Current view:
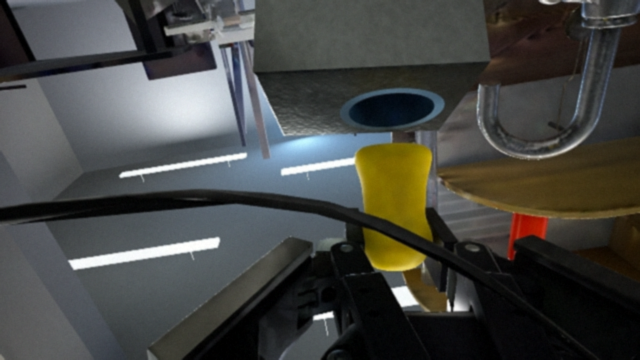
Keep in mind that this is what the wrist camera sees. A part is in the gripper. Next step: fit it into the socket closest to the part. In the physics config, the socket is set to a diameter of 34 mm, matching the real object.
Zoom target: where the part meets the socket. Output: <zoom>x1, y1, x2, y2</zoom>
<zoom>240, 50, 550, 360</zoom>
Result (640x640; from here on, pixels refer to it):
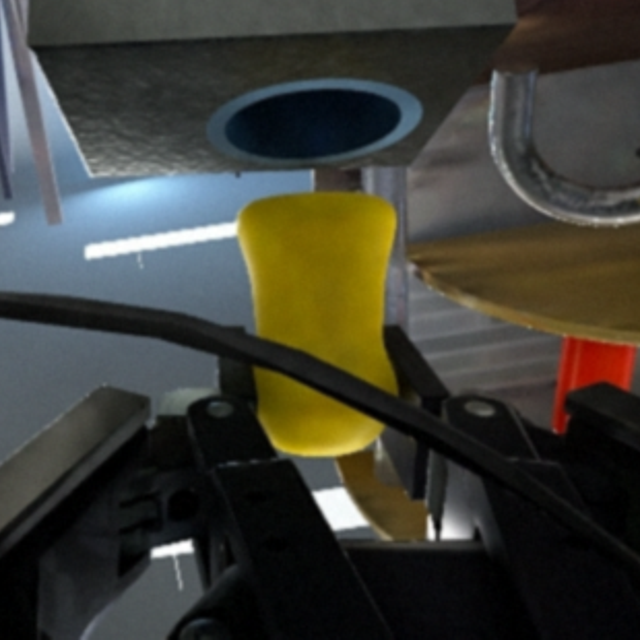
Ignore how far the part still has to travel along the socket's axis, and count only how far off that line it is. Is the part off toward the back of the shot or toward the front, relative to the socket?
Toward the back
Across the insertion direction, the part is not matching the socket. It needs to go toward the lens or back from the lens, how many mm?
Toward the lens, 16.3 mm.
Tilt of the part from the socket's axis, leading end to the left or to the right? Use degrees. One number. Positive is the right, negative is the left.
1.9
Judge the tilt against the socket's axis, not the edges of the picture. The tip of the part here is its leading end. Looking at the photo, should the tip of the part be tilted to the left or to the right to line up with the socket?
To the left.
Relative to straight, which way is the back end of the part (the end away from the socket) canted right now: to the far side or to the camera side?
Far side
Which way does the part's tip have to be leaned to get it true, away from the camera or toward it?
Away
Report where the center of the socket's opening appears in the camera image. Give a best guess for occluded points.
(310, 127)
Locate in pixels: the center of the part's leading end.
(313, 207)
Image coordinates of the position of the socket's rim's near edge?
(308, 88)
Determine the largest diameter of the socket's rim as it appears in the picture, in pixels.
177 px
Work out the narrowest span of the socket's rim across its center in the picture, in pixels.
68 px
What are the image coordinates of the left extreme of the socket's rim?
(223, 136)
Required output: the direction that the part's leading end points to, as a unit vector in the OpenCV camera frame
[0.00, -0.99, 0.12]
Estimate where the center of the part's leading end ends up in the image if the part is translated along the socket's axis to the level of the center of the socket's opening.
(310, 157)
